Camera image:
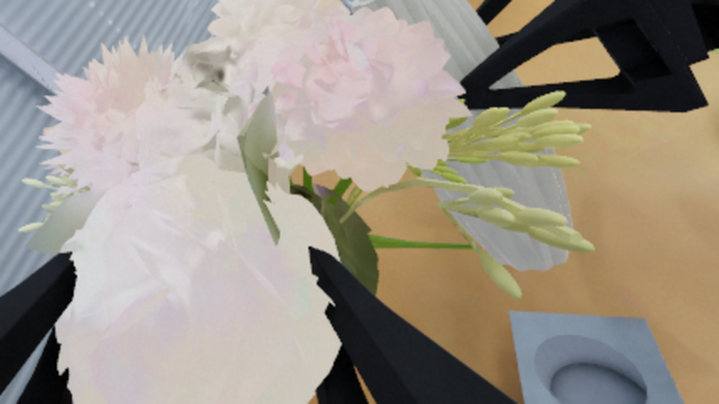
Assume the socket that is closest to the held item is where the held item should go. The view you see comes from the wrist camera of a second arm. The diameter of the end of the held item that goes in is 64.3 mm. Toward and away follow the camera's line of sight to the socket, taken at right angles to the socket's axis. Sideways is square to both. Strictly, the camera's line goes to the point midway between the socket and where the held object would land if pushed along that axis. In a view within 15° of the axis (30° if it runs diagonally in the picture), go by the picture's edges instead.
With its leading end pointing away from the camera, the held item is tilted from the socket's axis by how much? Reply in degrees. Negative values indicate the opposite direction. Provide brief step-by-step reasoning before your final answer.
Leading end at [526, 242]
50 mm back along its center line: [498, 190]
If it were straight, that would be at [498, 190]
The difference has a component of 0.1 px closer to the camera
At about 1.08 px/mm, that's 0.1 / 1.08 = 0.1 mm
Its rear end leans asin(0.1 / 50) = 0° that way
Answer: 0
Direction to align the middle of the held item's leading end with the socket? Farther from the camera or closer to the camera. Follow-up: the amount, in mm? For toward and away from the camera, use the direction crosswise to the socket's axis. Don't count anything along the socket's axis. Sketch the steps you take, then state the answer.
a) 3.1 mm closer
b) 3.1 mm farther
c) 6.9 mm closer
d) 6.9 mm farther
Leading end at [526, 242], socket at [585, 373]
Gap along the axis ≈ 154.1 mm
Pushed straight in, it lands at [598, 377]
Its miss has a component of 4.7 px closer to the camera
Scale that way ≈ 1.5 px/mm
Offset = 4.7 / 1.5 = 3.1 mm
Answer: b
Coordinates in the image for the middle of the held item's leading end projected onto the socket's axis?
[513, 240]
